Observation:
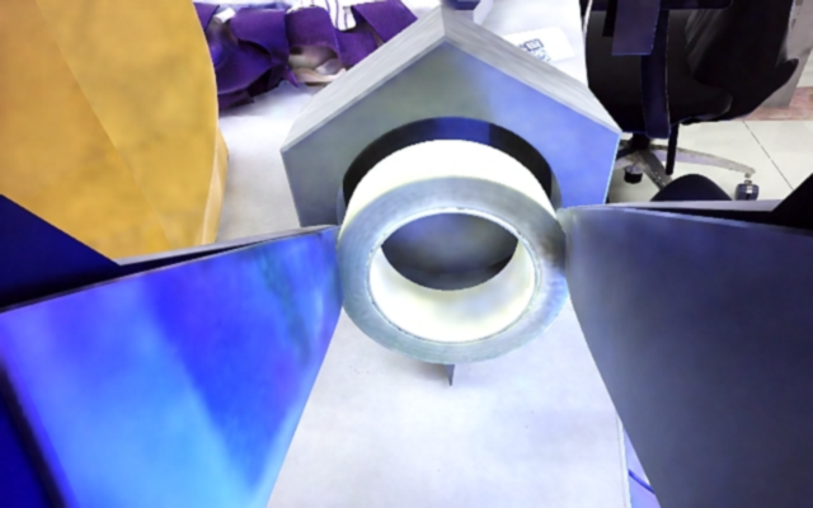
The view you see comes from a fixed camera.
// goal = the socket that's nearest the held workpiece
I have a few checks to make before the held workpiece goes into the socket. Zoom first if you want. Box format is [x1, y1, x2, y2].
[220, 0, 660, 440]
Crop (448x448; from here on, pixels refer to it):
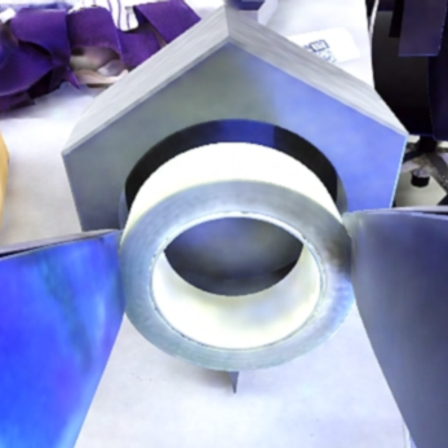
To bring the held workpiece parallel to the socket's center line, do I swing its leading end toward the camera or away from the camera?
Toward
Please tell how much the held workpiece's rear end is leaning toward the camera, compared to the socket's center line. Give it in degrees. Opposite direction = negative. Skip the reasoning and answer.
5
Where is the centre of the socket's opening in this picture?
(232, 226)
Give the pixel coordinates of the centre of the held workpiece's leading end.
(232, 240)
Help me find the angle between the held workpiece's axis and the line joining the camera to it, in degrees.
32°
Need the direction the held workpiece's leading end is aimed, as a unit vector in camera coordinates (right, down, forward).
[0.04, -0.56, 0.83]
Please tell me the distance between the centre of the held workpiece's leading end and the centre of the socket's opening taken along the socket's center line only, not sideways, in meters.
0.004 m
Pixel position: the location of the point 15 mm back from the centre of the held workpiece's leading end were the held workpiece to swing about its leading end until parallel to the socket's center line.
(235, 287)
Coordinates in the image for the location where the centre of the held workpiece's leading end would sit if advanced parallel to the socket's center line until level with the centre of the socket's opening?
(231, 229)
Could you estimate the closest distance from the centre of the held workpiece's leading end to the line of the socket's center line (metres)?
0.001 m
